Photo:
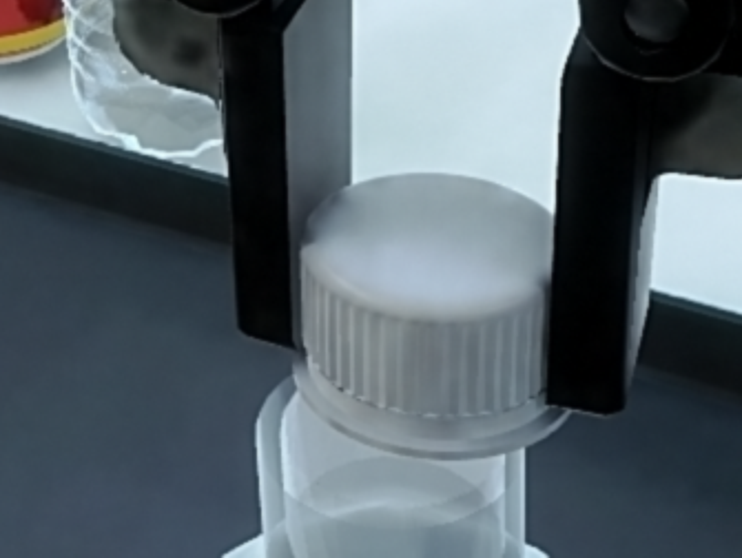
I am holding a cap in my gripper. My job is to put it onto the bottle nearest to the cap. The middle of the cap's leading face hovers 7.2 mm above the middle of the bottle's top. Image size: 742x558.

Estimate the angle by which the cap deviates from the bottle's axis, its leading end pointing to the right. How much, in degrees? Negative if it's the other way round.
-0.7
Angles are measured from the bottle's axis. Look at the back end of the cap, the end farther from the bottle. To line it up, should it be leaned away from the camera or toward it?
Toward it
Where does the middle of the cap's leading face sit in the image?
(433, 375)
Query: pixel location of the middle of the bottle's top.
(391, 429)
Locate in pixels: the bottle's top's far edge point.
(391, 357)
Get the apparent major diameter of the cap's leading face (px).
286 px
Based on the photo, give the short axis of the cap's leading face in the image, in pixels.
166 px
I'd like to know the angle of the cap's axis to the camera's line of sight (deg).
53.7°
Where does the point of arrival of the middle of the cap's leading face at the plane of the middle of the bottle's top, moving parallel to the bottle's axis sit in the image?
(434, 431)
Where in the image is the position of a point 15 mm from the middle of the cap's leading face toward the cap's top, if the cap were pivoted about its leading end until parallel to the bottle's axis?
(432, 252)
